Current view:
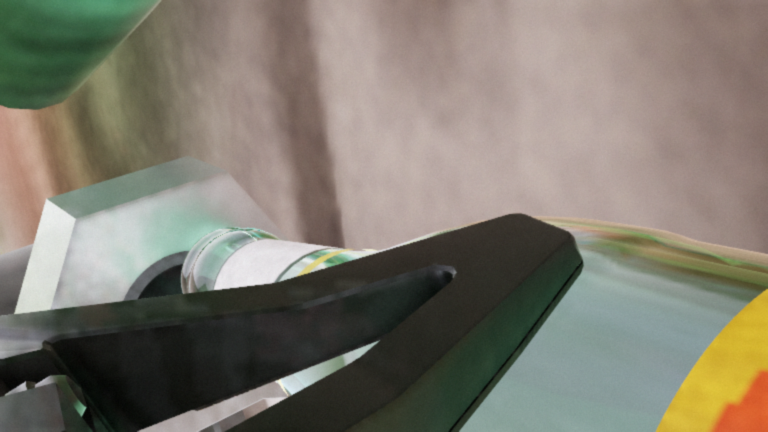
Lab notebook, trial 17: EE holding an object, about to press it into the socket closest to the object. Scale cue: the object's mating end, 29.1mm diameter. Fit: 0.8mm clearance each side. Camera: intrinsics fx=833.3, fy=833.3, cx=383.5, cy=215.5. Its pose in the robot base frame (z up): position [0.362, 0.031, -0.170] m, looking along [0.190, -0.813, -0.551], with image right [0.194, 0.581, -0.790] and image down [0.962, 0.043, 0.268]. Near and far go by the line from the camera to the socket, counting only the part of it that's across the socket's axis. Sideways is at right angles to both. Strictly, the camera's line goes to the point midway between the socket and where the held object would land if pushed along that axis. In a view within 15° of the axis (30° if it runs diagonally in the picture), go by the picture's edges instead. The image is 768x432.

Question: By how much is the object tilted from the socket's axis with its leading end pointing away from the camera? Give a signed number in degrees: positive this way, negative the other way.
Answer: 5

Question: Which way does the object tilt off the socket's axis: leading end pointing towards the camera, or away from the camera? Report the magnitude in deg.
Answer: away, 5 degrees

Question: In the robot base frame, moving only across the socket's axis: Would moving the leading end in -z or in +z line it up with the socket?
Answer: +z

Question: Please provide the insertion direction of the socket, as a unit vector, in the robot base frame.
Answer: [-0.18, -0.98, 0.00]

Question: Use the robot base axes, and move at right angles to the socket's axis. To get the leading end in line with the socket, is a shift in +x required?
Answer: yes

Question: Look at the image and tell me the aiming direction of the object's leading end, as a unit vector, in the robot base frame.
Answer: [-0.09, -1.00, -0.04]

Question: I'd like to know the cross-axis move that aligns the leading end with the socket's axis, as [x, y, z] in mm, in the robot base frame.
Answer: [11.0, -2.1, 10.7]
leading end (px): x=224, y=274
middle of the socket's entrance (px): x=185, y=316
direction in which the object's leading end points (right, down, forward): [-0.57, -0.14, 0.81]
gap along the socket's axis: 6.5 mm
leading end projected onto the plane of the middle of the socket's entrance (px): x=213, y=267
